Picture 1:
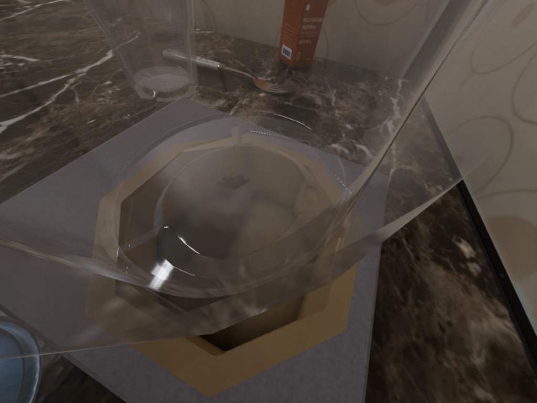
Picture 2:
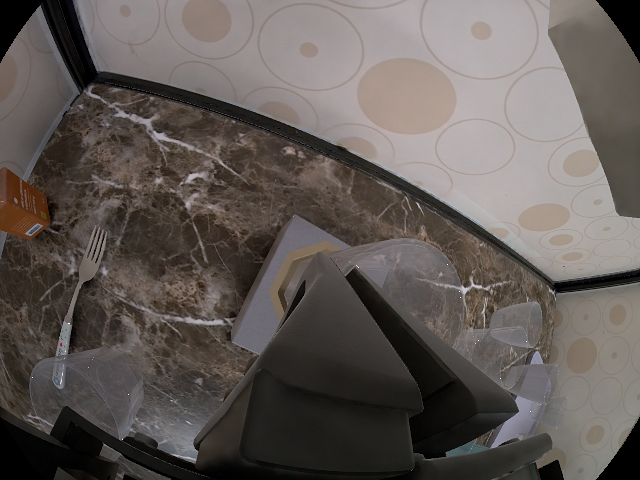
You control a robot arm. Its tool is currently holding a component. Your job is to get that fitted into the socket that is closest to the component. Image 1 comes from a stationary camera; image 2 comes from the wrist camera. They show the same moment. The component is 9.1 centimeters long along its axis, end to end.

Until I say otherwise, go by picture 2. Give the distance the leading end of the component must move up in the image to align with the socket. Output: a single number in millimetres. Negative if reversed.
0.5

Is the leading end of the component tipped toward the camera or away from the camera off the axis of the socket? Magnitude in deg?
1 degree away

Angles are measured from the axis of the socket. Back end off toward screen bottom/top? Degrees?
Toward screen bottom, 11°
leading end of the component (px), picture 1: (236, 196)
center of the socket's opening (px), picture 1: (238, 213)
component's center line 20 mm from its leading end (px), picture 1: (218, 137)
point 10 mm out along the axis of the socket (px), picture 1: (238, 195)
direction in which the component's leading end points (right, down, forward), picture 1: [0.07, 0.61, 0.79]
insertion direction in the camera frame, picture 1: [-0.12, 0.58, 0.80]
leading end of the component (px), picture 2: (328, 296)
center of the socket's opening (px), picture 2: (324, 295)
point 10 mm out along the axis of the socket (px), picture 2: (329, 295)
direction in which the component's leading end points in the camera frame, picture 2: [-0.31, 0.00, 0.95]
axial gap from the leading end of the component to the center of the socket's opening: 8.8 mm
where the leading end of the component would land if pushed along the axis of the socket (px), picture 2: (323, 295)
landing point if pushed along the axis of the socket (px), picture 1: (237, 212)

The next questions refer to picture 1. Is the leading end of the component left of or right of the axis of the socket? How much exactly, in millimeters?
0.4 mm left

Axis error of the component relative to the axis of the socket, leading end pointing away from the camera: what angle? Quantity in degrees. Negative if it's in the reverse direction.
-3
